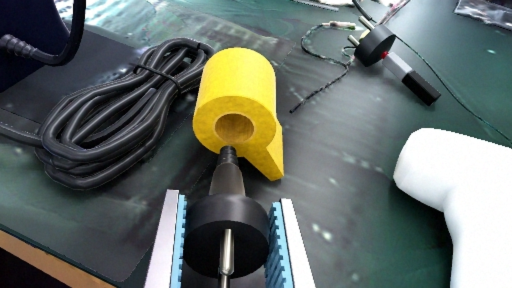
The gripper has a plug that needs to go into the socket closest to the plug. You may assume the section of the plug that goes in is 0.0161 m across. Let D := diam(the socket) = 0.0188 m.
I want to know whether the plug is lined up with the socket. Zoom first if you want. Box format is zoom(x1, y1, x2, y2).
zoom(140, 90, 310, 260)
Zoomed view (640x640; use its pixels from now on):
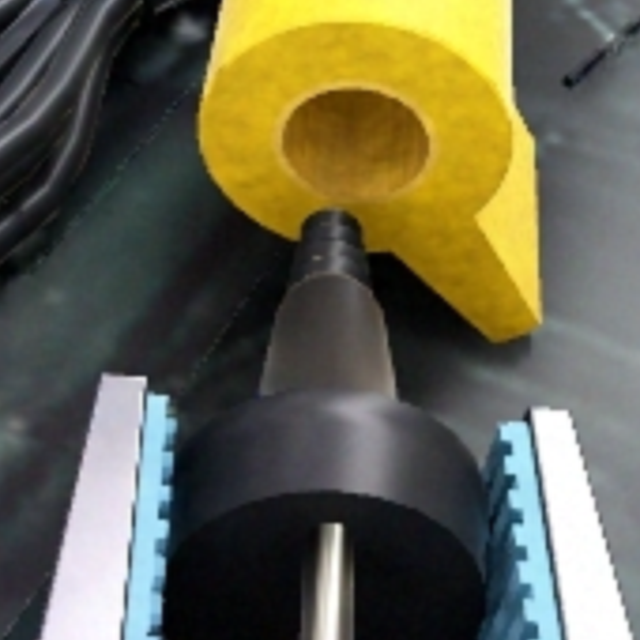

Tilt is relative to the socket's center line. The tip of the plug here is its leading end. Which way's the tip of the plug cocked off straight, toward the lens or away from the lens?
Away

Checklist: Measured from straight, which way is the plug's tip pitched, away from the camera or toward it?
The tip is pitched 10° away from the camera.

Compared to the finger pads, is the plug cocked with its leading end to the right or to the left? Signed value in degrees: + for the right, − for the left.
+3

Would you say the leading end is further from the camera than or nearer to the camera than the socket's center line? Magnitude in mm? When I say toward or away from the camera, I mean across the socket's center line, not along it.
Further, 11.9 mm
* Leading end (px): [331, 221]
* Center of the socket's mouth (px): [355, 144]
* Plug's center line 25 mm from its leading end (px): [328, 343]
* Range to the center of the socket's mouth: 19.5 cm
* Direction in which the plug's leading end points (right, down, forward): [-0.04, -0.57, 0.82]
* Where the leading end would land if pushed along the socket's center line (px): [333, 209]
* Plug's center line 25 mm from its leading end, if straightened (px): [316, 368]
